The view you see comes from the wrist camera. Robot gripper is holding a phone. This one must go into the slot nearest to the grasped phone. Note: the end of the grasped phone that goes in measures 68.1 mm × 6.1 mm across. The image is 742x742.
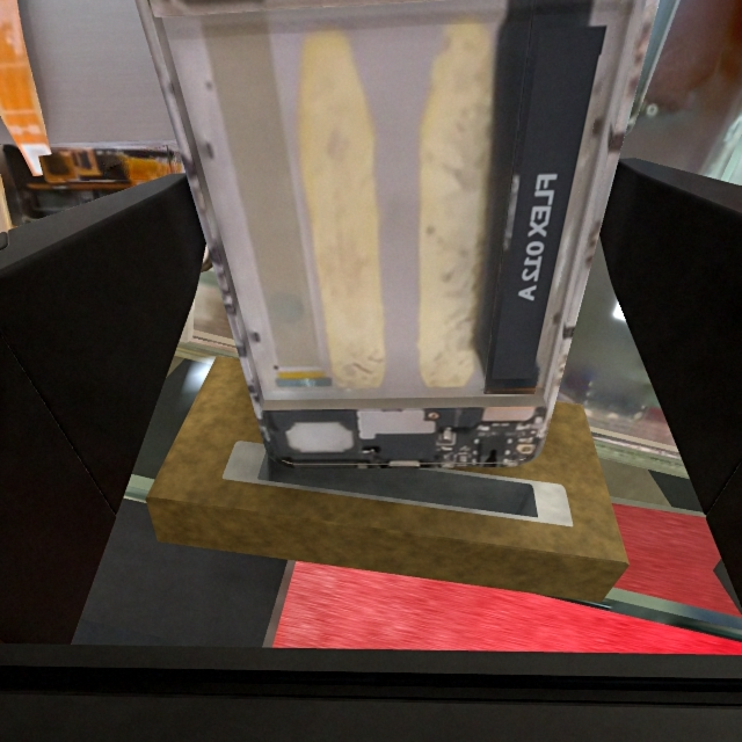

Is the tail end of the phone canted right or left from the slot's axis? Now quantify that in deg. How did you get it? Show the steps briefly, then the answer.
Leading end at (402, 459)
50 mm back along its center line: (397, 300)
If it were straight, that would be at (434, 296)
The difference has a component of 35.4 px left
At about 5.07 px/mm, that's 35.4 / 5.07 = 7.0 mm
Its tail end leans asin(7.0 / 50) = 8° that way, so its leading end points right
=> 8° left
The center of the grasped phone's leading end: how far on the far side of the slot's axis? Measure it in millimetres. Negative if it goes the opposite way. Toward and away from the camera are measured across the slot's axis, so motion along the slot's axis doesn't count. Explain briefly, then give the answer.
Leading end at (402, 459), slot at (398, 481)
Gap along the axis ≈ 6.8 mm
Pushed straight in, it lands at (398, 476)
Its miss has a component of 5.5 px away from the camera
Scale that way ≈ 2.98 px/mm
Offset = 5.5 / 2.98 = 1.8 mm
=> 1.8
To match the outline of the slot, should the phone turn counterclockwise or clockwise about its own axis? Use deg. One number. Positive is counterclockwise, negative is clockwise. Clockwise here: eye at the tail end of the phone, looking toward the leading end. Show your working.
Across its leading end, its midline runs from (285, 460) to (521, 458)
Matched to the slot, that would run from (286, 454) to (522, 464)
So it's rolled about 4° counterclockwise
=> -4
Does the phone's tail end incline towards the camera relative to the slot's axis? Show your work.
If it were straight, the phone would be seen about 41° from end-on
It's seen about 38° from end-on
Its tail end leans 41 - 38 = 3° towards the camera, so its leading end points away from the camera
=> Yes
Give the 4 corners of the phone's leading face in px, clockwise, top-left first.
(287, 451), (519, 449), (523, 468), (283, 469)
